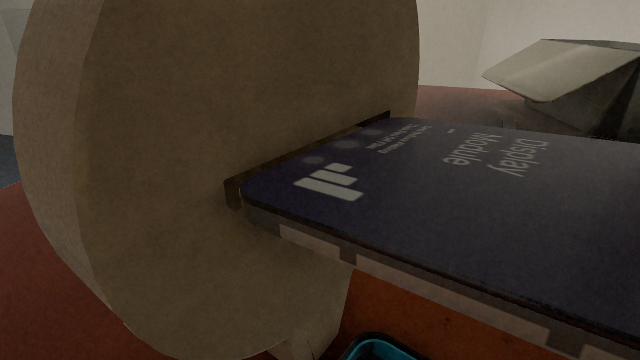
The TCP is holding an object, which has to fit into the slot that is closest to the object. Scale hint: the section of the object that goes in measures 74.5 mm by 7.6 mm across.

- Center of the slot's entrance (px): [330, 148]
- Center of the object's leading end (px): [331, 153]
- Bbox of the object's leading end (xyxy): [236, 118, 386, 204]
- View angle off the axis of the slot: 58.1 deg
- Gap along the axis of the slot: 2.2 mm
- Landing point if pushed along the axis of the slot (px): [325, 151]

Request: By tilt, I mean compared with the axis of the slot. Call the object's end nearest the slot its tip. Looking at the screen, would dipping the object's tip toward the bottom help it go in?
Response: No

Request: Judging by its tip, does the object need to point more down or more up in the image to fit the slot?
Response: up

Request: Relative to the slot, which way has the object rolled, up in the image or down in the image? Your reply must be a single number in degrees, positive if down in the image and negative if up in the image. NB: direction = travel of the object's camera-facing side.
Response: -0.5

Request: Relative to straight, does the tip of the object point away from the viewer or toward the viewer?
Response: away

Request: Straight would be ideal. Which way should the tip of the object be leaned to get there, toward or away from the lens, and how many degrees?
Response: Toward the lens, 2.1°

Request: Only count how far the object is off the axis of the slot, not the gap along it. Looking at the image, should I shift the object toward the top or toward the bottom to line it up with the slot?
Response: Shift it toward the top of the image.

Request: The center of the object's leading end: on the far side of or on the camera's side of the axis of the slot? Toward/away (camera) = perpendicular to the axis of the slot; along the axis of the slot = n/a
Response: Camera's side
